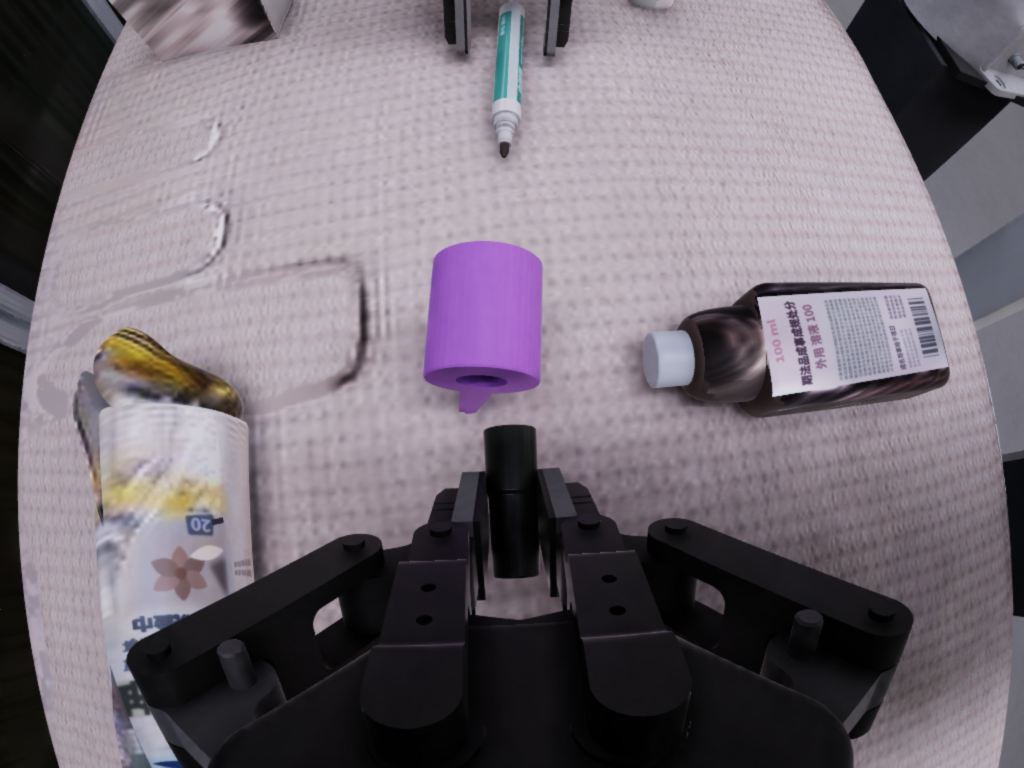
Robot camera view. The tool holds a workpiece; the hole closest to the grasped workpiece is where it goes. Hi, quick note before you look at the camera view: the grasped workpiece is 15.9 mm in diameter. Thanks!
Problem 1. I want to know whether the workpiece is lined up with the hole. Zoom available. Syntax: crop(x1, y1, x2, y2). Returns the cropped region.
crop(370, 320, 700, 650)
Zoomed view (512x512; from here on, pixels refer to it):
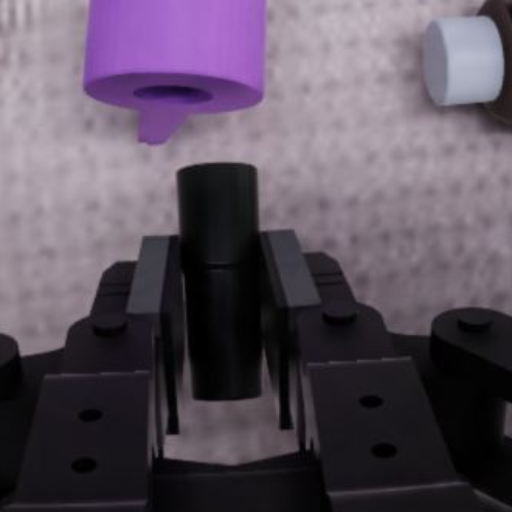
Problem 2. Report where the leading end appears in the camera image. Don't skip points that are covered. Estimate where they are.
(216, 170)
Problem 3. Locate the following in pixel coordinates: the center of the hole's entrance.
(173, 95)
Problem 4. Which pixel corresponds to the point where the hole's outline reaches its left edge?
(133, 93)
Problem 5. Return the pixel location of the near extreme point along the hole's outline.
(172, 85)
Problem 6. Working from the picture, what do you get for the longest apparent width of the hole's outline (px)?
80 px
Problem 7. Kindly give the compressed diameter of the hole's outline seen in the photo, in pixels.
18 px
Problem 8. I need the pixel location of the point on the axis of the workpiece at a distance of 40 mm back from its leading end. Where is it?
(226, 378)
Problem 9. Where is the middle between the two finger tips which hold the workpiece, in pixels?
(221, 294)
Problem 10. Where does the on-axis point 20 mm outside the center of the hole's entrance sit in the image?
(168, 192)
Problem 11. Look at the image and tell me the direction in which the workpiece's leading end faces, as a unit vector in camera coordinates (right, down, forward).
[-0.05, -0.96, 0.28]
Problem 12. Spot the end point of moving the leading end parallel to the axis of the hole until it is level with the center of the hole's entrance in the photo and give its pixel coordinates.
(219, 88)
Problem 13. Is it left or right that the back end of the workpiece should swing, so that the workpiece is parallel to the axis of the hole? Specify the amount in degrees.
left, 4.7°
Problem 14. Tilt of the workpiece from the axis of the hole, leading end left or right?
left
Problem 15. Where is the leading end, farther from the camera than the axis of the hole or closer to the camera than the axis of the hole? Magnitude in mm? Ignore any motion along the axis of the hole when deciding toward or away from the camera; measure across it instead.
closer, 7.4 mm
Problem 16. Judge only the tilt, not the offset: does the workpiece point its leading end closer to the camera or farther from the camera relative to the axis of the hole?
farther
